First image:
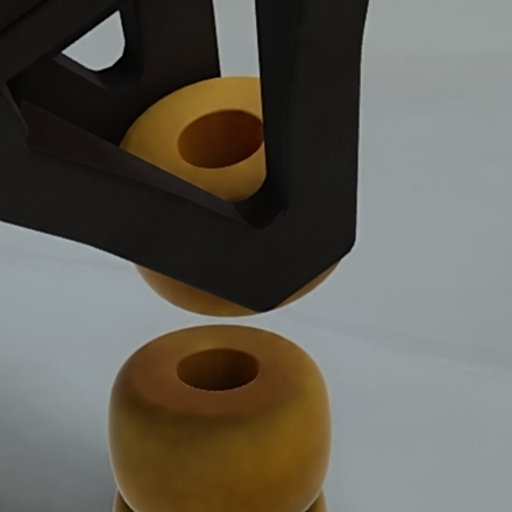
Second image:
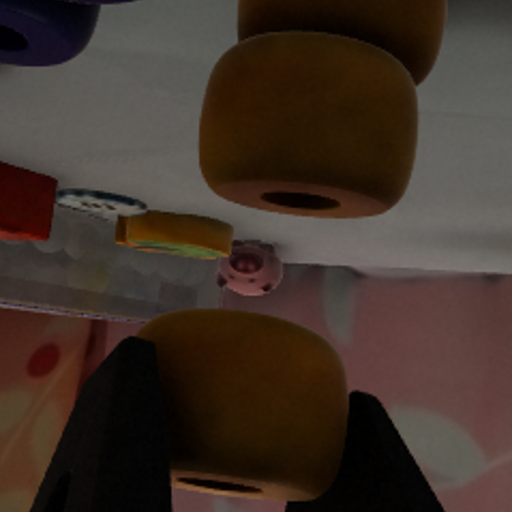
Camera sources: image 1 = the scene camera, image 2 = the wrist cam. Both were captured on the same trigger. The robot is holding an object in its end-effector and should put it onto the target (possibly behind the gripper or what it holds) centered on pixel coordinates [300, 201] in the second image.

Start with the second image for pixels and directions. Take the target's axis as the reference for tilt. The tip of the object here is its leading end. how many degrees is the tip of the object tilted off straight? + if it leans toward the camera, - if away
-15.6°
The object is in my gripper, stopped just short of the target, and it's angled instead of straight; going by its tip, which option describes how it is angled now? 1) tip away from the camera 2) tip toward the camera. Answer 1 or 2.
1
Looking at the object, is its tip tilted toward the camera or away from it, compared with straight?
away
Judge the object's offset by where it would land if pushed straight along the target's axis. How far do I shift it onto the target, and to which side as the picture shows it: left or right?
6 mm to the right
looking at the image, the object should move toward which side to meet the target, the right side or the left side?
the right side
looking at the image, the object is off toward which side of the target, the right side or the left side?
the left side
